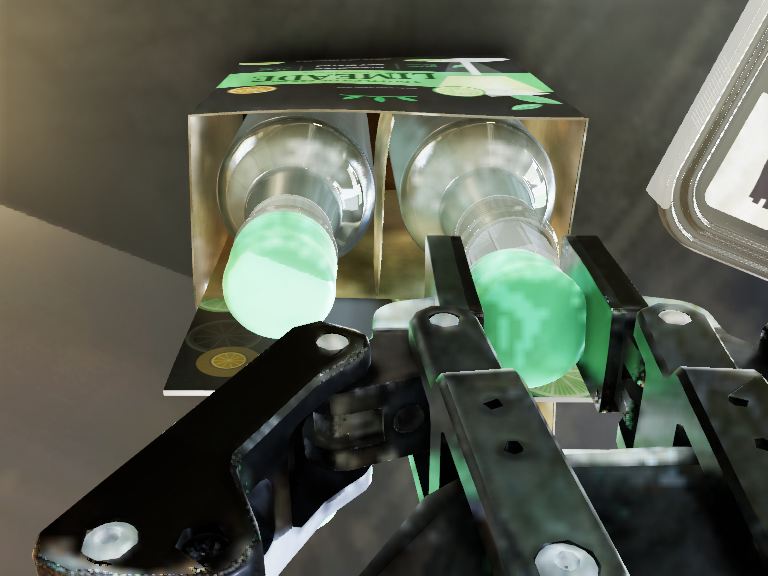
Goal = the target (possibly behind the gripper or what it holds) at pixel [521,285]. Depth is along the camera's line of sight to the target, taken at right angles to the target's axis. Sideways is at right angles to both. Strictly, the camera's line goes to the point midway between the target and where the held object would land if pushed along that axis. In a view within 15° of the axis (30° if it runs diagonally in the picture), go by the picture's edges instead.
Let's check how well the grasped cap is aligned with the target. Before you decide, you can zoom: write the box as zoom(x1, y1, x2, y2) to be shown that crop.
zoom(440, 170, 640, 370)
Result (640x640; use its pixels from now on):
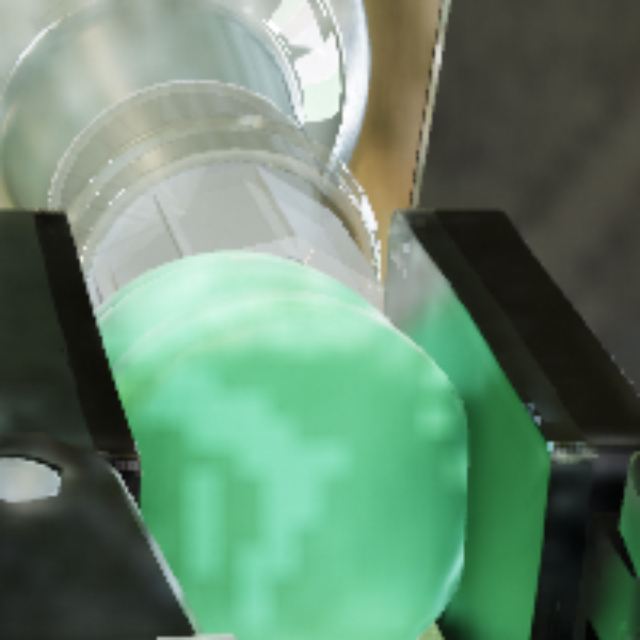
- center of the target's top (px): [261, 368]
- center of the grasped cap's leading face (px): [225, 432]
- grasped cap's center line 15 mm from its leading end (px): [272, 493]
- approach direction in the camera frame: [-0.04, -0.42, 0.91]
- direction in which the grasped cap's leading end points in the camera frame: [-0.04, -0.23, 0.97]
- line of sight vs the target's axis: 27.3 degrees
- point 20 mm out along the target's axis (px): [325, 497]
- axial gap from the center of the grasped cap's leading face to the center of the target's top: 9.9 mm
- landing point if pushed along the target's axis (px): [198, 371]

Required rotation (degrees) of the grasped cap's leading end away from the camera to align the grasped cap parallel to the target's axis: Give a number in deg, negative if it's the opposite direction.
-10.2

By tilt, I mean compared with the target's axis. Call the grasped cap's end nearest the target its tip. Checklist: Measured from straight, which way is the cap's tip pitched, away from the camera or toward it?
The tip is pitched 10.2° away from the camera.

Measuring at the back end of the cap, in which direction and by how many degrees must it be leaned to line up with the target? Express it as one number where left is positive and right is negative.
+4.7°

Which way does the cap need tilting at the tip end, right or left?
Right
